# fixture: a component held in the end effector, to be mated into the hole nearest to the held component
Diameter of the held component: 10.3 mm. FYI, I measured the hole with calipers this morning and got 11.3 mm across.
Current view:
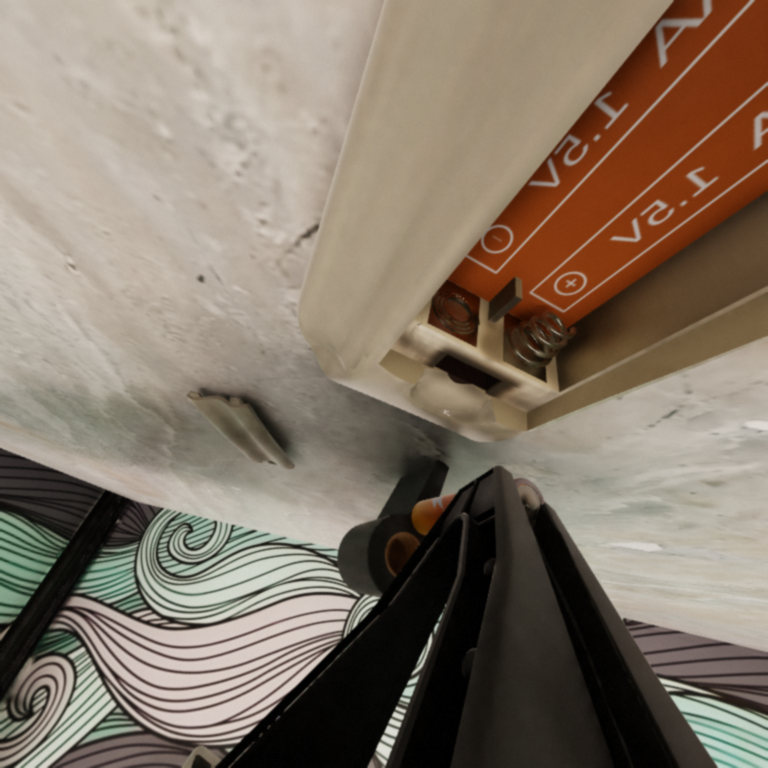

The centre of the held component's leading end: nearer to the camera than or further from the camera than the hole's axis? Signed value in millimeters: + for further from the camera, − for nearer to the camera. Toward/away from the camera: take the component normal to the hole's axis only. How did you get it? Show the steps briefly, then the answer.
Leading end at (424, 517), hole at (404, 555)
Gap along the axis ≈ 1.0 mm
Pushed straight in, it lands at (422, 518)
Its miss has a component of 23.9 px further from the camera
Scale that way ≈ 2.86 px/mm
Offset = 23.9 / 2.86 = 8.4 mm
So: +8.4

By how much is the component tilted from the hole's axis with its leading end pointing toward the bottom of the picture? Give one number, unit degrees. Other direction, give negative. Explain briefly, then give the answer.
Leading end at (424, 517)
30 mm back along its center line: (486, 508)
If it were straight, that would be at (483, 504)
The difference has a component of 4.6 px toward the bottom of the picture
At about 4.43 px/mm, that's 4.6 / 4.43 = 1.0 mm
Its rear end leans asin(1.0 / 30) = 2° that way, so its leading end points toward the top of the picture
So: -2

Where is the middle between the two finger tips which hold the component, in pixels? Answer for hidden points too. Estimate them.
(507, 503)

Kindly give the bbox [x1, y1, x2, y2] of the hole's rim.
[387, 534, 421, 577]

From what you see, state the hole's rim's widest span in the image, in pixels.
43 px

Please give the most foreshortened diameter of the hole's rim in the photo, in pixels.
34 px

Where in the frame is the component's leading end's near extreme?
(410, 519)

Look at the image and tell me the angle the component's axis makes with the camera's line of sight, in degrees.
31°

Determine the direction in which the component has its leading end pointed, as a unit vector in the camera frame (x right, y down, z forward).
[-0.41, 0.41, 0.82]

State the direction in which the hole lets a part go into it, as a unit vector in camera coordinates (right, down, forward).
[-0.38, 0.44, 0.81]

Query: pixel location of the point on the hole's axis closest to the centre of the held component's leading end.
(406, 555)
